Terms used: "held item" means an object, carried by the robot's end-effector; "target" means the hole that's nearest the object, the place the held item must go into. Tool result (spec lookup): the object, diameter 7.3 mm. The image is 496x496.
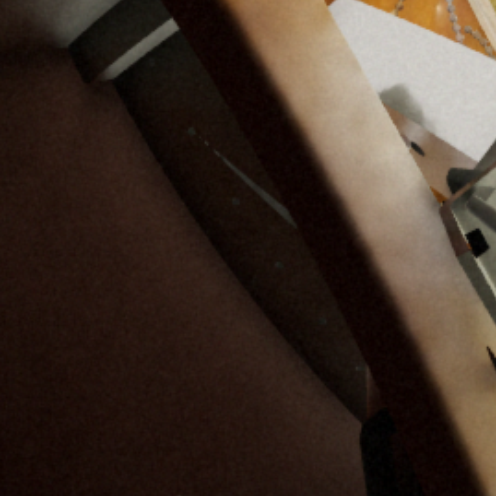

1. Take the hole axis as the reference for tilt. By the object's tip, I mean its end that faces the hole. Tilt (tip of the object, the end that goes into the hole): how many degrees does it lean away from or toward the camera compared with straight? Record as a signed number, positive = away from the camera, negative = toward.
13°

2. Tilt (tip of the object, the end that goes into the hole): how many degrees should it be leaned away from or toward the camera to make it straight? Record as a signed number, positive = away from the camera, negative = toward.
-13°

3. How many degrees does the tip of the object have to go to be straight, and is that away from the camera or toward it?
13°, toward the camera

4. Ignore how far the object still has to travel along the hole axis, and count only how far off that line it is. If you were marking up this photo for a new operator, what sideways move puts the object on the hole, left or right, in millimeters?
Right, 6 mm

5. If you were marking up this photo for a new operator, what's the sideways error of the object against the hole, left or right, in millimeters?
Left, 6 mm
